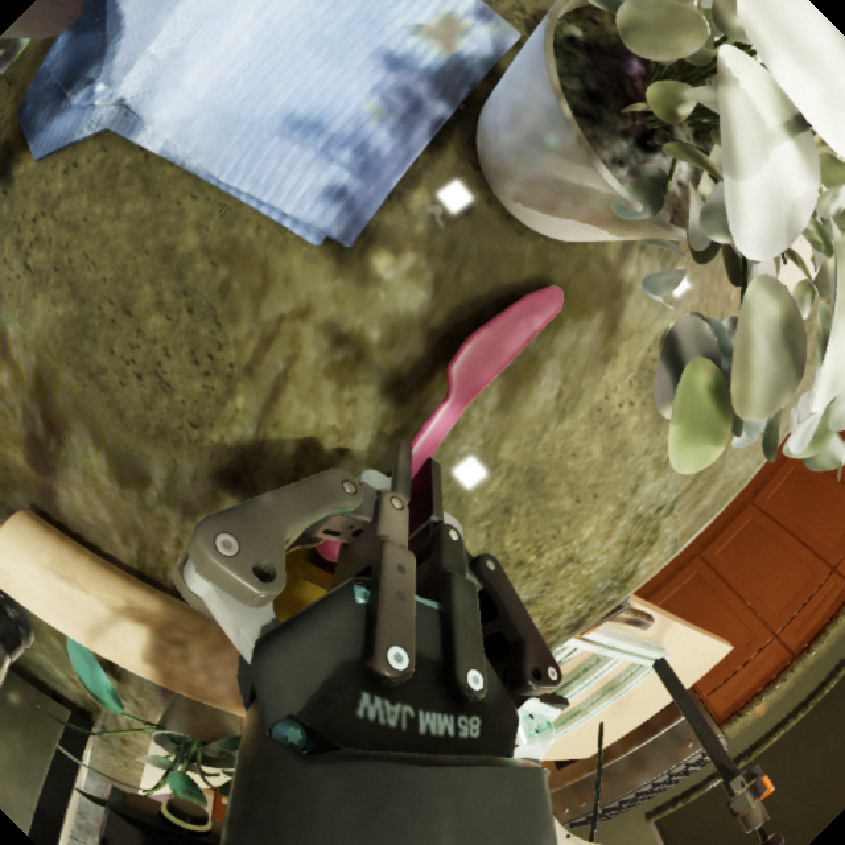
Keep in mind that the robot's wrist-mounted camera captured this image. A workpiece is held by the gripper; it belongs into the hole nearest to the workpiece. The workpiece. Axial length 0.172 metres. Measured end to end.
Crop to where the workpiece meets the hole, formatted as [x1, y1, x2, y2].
[270, 490, 410, 630]
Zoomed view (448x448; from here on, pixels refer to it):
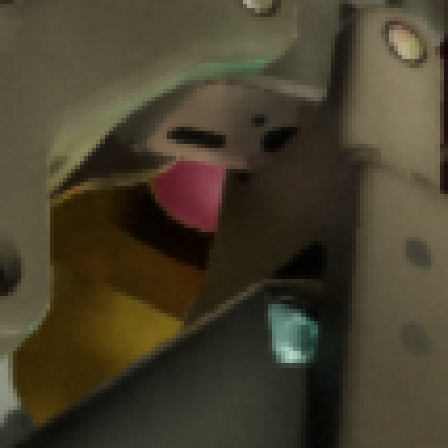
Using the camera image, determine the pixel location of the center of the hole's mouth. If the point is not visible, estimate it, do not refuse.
(168, 230)
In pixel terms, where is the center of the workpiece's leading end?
(178, 221)
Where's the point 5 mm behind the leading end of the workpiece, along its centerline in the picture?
(197, 197)
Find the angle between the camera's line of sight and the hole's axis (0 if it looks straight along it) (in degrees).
53.0°
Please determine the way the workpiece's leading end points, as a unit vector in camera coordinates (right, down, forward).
[-0.63, 0.77, -0.02]
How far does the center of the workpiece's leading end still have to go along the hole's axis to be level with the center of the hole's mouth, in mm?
2.3 mm
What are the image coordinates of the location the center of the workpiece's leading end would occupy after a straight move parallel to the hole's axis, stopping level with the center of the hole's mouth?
(170, 230)
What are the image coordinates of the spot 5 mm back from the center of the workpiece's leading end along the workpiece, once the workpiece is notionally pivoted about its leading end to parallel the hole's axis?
(195, 200)
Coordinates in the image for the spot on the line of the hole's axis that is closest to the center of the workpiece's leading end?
(176, 221)
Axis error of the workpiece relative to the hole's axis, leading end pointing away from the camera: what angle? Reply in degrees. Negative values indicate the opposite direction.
-13.3
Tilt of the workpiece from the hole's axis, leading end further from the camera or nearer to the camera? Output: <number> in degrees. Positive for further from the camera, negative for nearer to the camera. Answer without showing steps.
-13.3
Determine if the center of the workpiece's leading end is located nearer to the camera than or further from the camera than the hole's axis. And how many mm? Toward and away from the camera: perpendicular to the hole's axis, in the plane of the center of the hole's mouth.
further, 0.4 mm
